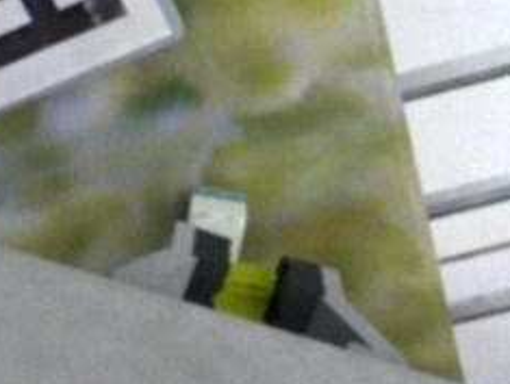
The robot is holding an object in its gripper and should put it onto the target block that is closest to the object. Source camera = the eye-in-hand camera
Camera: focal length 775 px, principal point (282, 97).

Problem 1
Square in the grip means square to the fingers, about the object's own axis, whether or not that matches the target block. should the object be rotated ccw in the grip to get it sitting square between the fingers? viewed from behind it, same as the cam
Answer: no
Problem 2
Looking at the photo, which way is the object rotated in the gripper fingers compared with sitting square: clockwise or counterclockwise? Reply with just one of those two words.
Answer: counterclockwise
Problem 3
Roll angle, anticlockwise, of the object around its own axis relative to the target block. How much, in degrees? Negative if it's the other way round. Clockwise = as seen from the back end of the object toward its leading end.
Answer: -2
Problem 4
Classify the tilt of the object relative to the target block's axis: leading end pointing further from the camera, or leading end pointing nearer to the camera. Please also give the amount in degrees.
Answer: 0 deg
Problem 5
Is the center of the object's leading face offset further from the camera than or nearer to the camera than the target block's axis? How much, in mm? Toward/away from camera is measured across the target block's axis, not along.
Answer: 0 mm
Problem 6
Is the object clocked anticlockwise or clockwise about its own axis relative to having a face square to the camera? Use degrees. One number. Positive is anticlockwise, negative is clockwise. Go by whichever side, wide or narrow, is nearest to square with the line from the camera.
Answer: -11
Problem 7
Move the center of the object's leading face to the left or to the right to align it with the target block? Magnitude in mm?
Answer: Left, 8 mm
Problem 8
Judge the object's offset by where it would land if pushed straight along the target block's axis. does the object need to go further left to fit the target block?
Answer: yes
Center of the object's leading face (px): (237, 288)
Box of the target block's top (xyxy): [180, 216, 241, 290]
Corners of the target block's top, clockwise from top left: (192, 216), (241, 224), (227, 290), (180, 283)
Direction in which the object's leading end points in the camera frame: [-0.04, -0.32, 0.95]
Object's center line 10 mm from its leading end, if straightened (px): (236, 311)
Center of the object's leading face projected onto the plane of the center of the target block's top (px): (238, 256)
